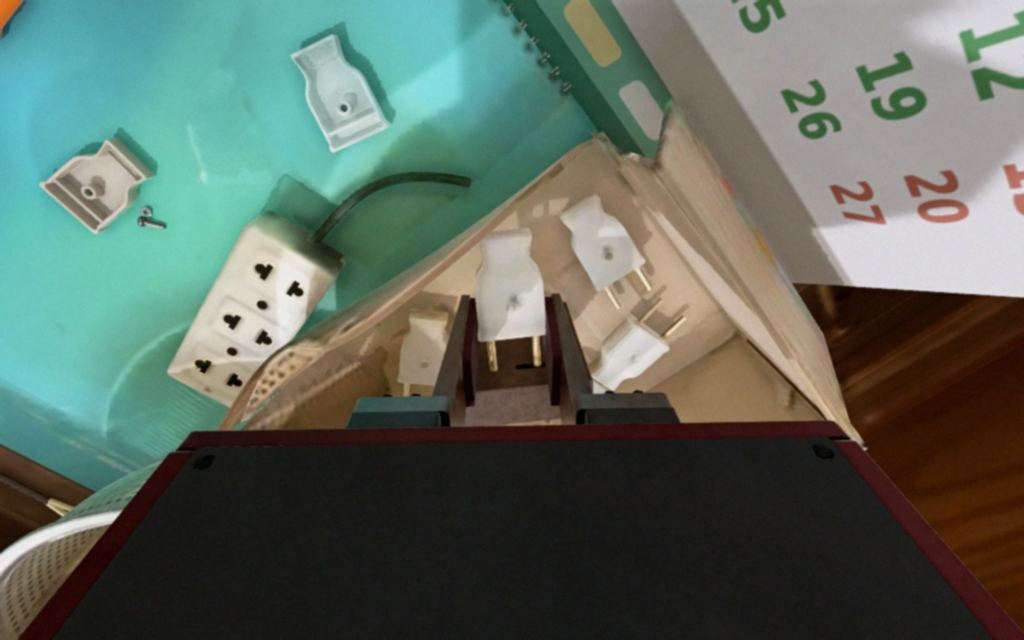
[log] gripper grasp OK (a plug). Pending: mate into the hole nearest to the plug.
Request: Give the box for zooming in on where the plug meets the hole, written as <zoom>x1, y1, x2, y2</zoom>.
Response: <zoom>430, 210, 670, 450</zoom>
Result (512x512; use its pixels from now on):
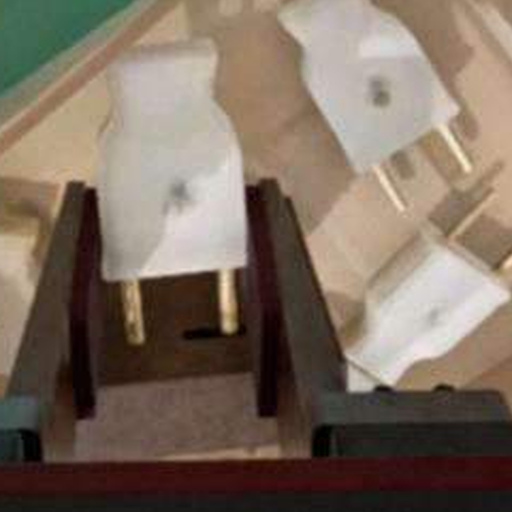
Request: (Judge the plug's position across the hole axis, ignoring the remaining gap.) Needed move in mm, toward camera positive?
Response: -3 mm
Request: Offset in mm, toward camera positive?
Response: 3 mm
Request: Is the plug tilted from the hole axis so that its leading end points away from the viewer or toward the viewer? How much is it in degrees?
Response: 1.0 degrees toward
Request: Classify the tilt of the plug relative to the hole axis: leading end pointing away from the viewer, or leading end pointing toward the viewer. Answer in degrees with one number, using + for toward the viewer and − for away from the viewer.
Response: 1.0
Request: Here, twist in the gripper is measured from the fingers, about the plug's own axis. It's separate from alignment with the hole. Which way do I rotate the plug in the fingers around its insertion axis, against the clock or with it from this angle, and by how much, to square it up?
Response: With the clock, 3.1°
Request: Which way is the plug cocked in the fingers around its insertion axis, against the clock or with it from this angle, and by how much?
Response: Against the clock, 3.1°
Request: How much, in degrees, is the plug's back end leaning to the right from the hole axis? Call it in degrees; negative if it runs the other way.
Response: -0.2
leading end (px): (183, 335)
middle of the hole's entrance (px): (236, 330)
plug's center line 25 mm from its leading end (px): (172, 227)
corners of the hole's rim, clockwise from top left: (180, 331), (291, 320), (293, 330), (181, 341)
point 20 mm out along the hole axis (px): (231, 246)
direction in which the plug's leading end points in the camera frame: [0.09, 0.89, 0.45]
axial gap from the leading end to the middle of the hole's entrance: 2 mm
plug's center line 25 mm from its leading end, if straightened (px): (172, 228)
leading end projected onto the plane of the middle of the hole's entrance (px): (183, 342)
